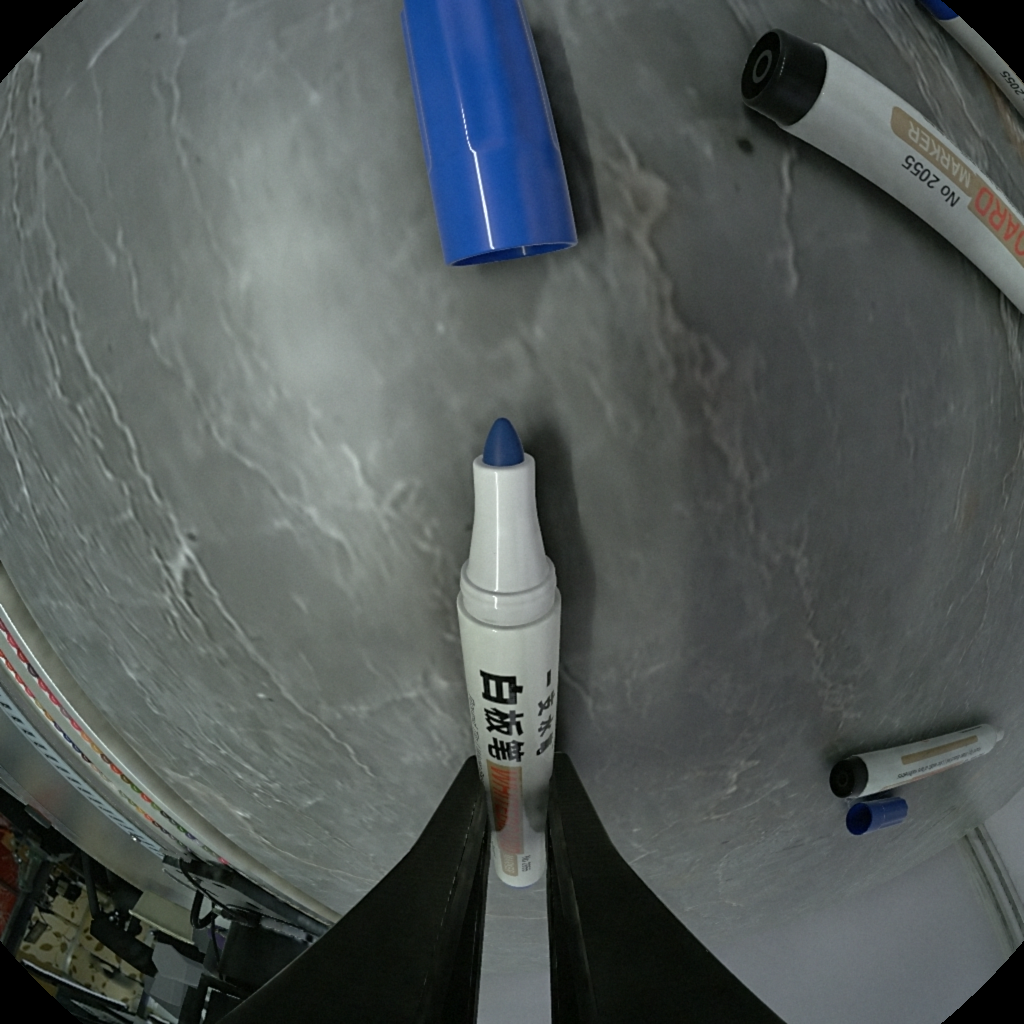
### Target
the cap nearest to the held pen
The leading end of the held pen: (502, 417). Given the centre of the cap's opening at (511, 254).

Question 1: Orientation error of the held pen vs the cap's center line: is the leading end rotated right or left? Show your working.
Leading end at (502, 417)
50 mm back along its center line: (513, 721)
If it were straight, that would be at (556, 714)
The difference has a component of 43.4 px left
At about 6.01 px/mm, that's 43.4 / 6.01 = 7.2 mm
Its tail end leans asin(7.2 / 50) = 8° that way, so its leading end points right
Answer: right
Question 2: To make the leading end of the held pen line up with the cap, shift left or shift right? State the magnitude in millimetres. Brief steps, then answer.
Leading end at (502, 417), cap at (511, 254)
Gap along the axis ≈ 17.3 mm
Pushed straight in, it lands at (472, 259)
Its miss has a component of 39.8 px left
Scale that way ≈ 9.74 px/mm
Offset = 39.8 / 9.74 = 4.1 mm
Answer: 4.1 mm right
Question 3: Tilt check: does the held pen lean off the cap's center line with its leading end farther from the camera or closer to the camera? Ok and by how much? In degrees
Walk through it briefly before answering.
If it were straight, the held pen would be seen about 105° from end-on
It's seen about 104° from end-on
Its tail end leans 105 - 104 = 1° closer to the camera, so its leading end points farther from the camera
Answer: 1° farther
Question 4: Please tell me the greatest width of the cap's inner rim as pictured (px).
116
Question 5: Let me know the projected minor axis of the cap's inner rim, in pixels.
10
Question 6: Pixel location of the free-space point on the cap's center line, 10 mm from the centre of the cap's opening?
(527, 343)
